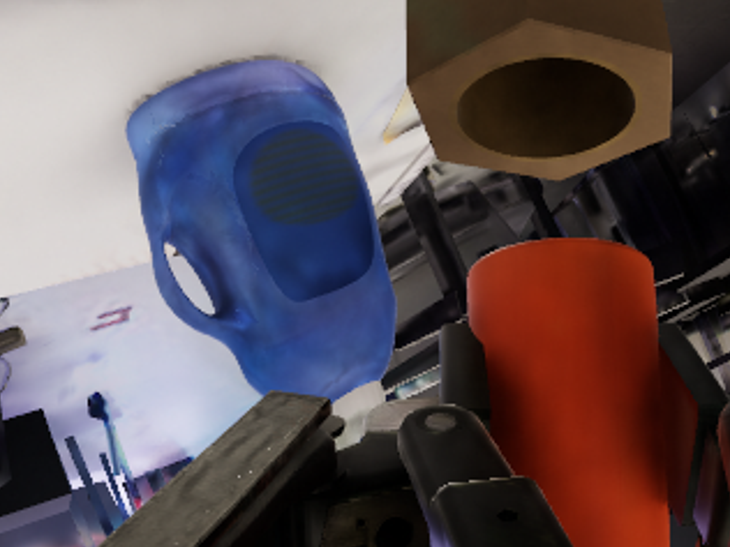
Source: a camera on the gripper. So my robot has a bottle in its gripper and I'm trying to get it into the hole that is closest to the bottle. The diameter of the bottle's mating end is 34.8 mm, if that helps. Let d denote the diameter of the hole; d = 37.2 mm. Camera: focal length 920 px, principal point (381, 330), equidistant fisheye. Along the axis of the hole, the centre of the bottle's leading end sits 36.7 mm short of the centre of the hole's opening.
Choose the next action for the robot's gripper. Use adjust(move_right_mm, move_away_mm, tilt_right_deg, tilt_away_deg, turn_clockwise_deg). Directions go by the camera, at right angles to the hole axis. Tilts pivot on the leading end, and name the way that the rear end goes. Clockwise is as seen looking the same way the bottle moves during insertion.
adjust(-0.1, 2.3, 1, -4, 0)

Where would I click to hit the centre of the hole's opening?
(546, 112)

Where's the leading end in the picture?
(559, 269)

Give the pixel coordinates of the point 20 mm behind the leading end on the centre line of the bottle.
(565, 374)

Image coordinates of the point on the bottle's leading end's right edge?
(652, 264)

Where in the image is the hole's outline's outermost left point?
(456, 119)

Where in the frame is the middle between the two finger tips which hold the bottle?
(557, 369)

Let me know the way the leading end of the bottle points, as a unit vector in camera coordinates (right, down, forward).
[0.01, -0.96, 0.28]

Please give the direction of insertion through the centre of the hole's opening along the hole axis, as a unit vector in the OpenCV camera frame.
[0.01, -0.94, 0.35]

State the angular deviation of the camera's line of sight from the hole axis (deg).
56°

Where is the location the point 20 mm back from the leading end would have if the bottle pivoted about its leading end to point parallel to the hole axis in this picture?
(566, 371)

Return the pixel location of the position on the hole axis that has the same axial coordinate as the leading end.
(559, 274)

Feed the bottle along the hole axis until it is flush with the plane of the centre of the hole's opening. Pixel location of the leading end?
(546, 105)

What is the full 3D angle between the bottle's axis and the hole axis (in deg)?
4°
